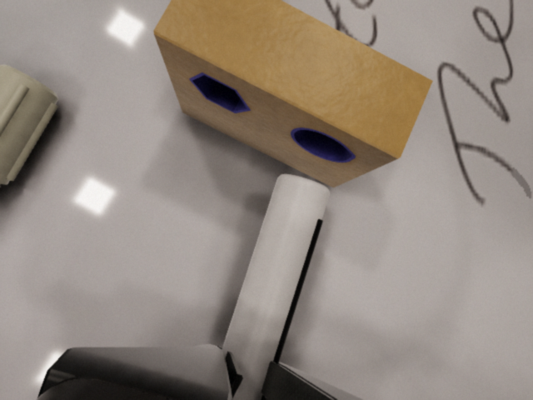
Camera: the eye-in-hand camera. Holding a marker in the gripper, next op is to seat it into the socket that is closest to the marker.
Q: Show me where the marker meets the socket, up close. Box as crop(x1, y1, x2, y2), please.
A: crop(140, 80, 420, 360)
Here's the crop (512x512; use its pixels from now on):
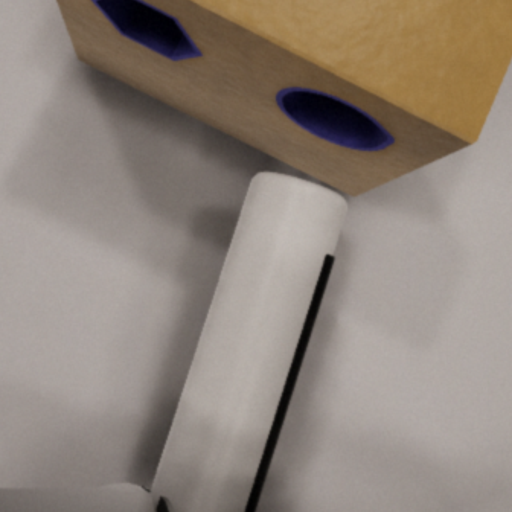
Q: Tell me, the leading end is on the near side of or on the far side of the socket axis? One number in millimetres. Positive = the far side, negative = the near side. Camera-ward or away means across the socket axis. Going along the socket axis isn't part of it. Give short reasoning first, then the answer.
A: Leading end at (302, 185), socket at (333, 121)
Gap along the axis ≈ 11.9 mm
Pushed straight in, it lands at (330, 124)
Its miss has a component of 4.3 px to the far side
Scale that way ≈ 2.06 px/mm
Offset = 4.3 / 2.06 = 2.1 mm
=> 2.1
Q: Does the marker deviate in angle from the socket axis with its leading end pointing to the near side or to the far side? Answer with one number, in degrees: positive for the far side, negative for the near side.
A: -6
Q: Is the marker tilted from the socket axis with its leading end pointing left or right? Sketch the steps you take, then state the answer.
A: Leading end at (302, 185)
50 mm back along its center line: (211, 468)
If it were straight, that would be at (173, 462)
The difference has a component of 38.0 px right
At about 6.17 px/mm, that's 38.0 / 6.17 = 6.2 mm
Its back end leans asin(6.2 / 50) = 7° that way, so its leading end points left
=> Left
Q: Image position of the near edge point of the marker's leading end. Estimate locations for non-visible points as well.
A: (305, 178)
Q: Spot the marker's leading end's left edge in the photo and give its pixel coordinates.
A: (255, 170)
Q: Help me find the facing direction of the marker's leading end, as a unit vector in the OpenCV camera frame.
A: [0.31, -0.95, 0.05]
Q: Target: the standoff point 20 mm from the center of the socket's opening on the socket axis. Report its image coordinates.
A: (285, 226)
